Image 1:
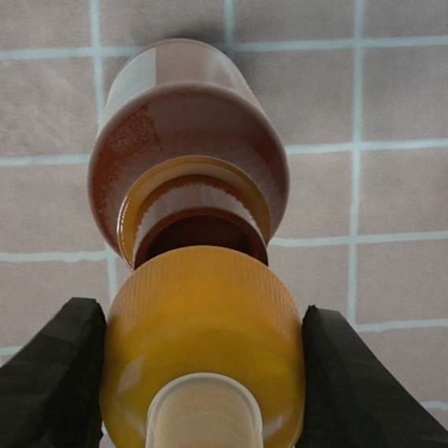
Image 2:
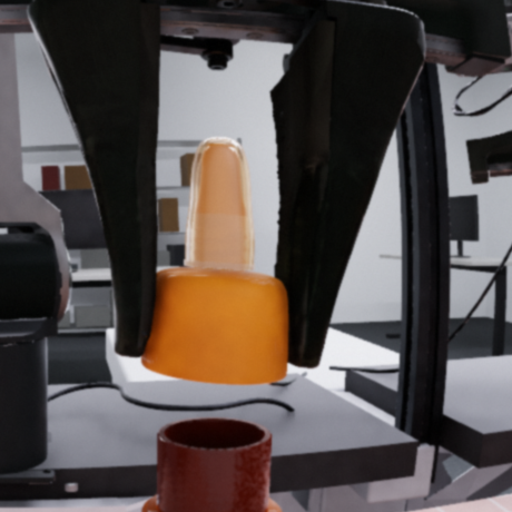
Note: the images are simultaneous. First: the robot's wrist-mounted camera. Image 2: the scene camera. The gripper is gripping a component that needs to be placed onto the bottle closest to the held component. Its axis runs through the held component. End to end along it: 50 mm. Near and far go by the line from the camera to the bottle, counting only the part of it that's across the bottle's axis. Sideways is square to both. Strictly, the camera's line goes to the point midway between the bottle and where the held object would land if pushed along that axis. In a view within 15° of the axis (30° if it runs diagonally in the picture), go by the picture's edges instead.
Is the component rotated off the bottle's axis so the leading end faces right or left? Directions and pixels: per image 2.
Left
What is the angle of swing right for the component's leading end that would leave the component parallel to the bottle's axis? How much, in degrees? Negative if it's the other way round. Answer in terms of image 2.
5
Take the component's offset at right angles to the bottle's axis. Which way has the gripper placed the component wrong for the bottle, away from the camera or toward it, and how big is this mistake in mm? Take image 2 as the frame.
Away from the camera, 5 mm.
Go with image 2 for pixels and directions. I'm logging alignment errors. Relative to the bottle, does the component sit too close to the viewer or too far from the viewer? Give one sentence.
It sits too far from the viewer.
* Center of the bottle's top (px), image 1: (201, 270)
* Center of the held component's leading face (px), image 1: (204, 333)
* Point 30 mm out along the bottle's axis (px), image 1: (214, 365)
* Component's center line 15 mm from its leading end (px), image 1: (202, 389)
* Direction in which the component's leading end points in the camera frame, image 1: [0.00, -0.27, 0.96]
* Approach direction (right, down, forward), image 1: [-0.09, -0.26, 0.96]
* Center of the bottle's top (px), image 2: (214, 432)
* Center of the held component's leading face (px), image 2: (213, 369)
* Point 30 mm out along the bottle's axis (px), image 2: (216, 290)
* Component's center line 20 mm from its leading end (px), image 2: (220, 276)
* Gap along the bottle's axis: 13 mm
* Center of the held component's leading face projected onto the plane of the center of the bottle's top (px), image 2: (212, 425)
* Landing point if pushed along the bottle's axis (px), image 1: (199, 297)
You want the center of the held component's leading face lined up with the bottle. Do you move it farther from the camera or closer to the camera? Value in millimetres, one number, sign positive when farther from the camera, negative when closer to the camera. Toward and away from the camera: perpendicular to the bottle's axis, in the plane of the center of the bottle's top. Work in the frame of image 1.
-5
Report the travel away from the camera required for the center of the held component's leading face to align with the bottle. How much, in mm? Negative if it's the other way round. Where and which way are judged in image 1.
-5
